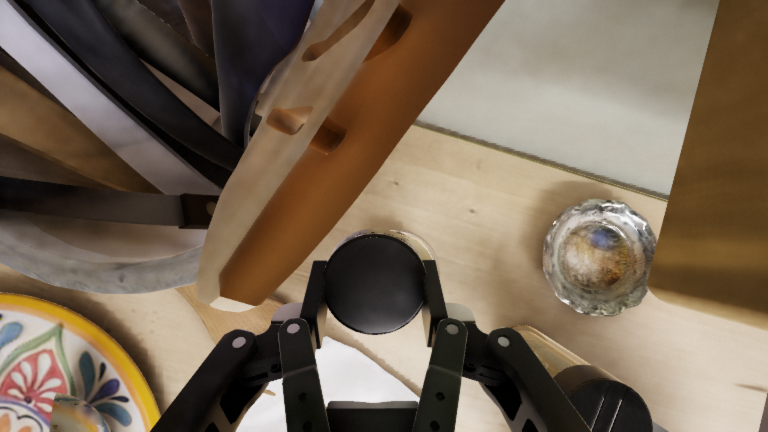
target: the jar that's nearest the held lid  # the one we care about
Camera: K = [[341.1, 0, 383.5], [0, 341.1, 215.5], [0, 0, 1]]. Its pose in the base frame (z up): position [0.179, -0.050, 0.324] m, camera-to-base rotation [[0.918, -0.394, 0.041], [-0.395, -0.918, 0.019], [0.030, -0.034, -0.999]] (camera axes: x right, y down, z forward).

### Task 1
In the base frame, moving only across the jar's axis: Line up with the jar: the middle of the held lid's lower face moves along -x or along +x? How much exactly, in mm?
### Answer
11.3 mm +x
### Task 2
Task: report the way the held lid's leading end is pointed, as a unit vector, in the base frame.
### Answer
[0.09, 0.16, -0.98]
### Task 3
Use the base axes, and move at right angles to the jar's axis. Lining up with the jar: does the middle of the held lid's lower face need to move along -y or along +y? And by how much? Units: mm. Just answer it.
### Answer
4.8 mm -y
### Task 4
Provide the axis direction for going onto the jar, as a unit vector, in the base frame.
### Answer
[0.00, 0.00, -1.00]
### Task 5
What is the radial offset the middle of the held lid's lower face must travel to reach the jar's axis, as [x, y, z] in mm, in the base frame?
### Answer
[11.3, -4.8, 0.0]
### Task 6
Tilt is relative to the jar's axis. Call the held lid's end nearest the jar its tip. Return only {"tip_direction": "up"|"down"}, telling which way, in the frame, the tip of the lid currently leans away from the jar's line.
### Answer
{"tip_direction": "up"}
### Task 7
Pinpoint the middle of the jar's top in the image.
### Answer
(397, 273)
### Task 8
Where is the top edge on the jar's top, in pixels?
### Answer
(397, 231)
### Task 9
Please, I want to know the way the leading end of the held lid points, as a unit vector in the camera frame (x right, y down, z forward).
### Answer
[-0.01, -0.15, 0.99]
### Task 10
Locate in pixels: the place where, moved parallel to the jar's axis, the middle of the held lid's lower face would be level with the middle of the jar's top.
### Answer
(375, 274)
